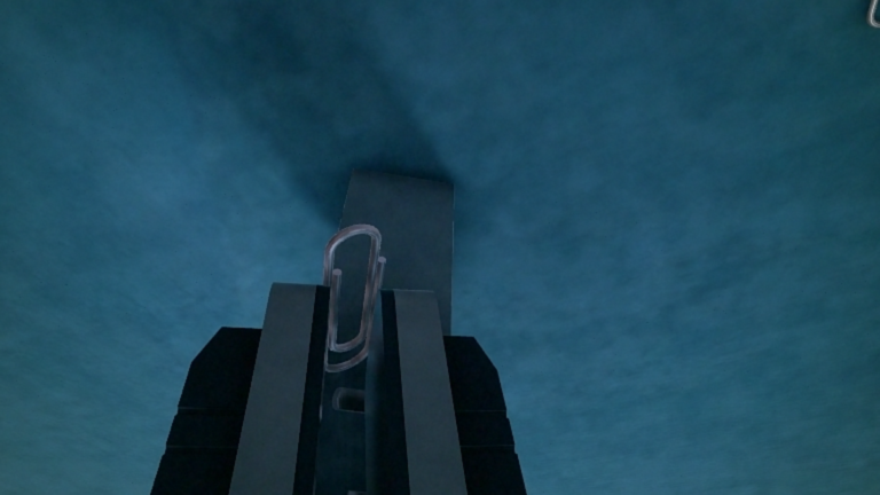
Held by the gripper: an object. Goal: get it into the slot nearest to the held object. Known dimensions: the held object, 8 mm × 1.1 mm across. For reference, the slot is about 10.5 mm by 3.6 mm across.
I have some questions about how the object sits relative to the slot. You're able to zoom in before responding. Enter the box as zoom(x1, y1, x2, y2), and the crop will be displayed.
zoom(180, 205, 470, 495)
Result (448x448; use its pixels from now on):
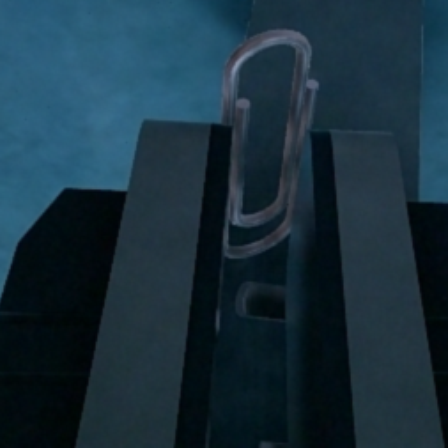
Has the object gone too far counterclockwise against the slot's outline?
Yes
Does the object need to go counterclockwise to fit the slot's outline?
No
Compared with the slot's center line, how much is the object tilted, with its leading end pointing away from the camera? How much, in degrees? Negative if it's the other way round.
-1
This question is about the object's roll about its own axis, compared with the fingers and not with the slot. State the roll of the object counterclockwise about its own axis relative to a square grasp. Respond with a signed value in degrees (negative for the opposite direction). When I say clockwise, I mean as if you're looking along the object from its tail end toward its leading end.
+25
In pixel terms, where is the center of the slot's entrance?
[294, 304]
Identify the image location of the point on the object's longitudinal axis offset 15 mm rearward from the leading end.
[265, 149]
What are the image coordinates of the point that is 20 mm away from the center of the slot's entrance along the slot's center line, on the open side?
[314, 188]
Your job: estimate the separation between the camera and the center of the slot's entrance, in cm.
9.2 cm
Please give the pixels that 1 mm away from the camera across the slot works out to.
8.8
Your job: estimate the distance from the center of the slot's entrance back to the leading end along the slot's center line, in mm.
9.6
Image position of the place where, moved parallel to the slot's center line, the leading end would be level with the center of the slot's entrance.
[250, 302]
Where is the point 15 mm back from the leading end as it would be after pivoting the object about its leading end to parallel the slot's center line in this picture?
[265, 151]
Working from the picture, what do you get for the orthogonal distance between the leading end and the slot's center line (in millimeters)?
4.5
